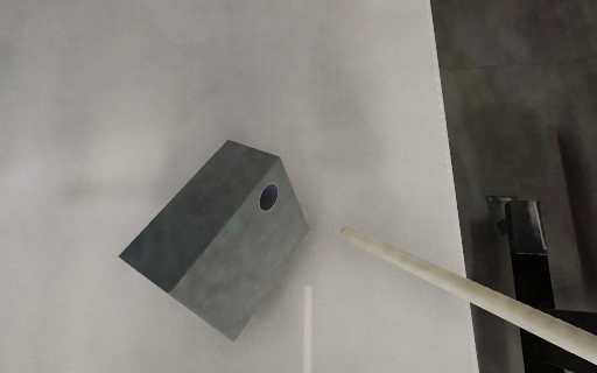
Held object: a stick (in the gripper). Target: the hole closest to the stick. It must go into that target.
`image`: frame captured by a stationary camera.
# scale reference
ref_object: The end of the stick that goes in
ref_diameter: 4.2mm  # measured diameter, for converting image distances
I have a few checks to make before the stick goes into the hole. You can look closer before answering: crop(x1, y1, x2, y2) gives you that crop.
crop(200, 100, 400, 300)
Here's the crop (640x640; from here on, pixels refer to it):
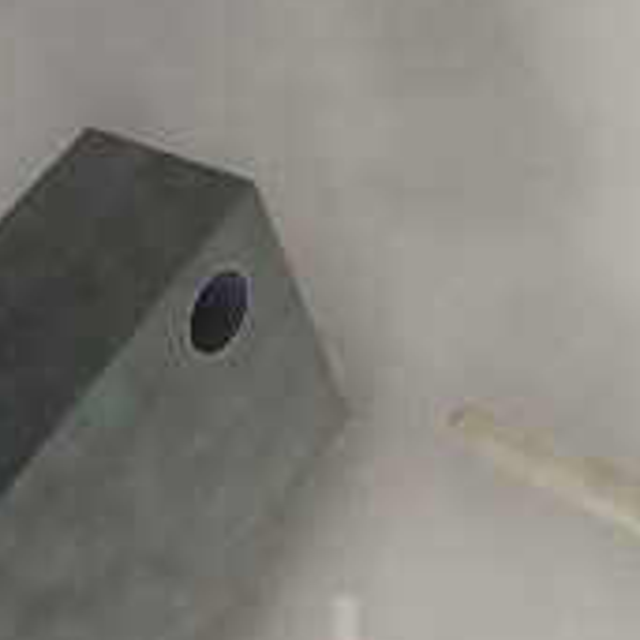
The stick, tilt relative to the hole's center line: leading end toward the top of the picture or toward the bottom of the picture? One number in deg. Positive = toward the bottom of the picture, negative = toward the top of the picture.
-2
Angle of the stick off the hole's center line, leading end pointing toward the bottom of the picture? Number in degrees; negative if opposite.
-2
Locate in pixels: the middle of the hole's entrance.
(219, 312)
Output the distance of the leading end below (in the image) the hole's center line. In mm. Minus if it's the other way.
+0.8
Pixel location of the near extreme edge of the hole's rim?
(195, 301)
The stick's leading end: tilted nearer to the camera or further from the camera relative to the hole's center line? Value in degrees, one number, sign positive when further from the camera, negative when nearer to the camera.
+7
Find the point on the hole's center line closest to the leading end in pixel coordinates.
(431, 399)
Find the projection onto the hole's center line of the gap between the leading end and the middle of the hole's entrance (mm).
23.6
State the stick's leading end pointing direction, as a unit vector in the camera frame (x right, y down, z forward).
[-0.73, -0.30, 0.61]
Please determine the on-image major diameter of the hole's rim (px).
91
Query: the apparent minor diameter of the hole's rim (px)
51
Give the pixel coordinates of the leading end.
(457, 420)
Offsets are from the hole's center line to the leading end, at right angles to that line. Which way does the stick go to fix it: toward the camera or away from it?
Toward the camera, 7.5 mm.
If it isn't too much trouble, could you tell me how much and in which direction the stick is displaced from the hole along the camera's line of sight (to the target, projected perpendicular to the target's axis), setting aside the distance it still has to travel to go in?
7.5 mm away from the camera
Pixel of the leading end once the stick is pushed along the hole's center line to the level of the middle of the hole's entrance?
(255, 335)
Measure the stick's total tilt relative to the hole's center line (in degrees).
8
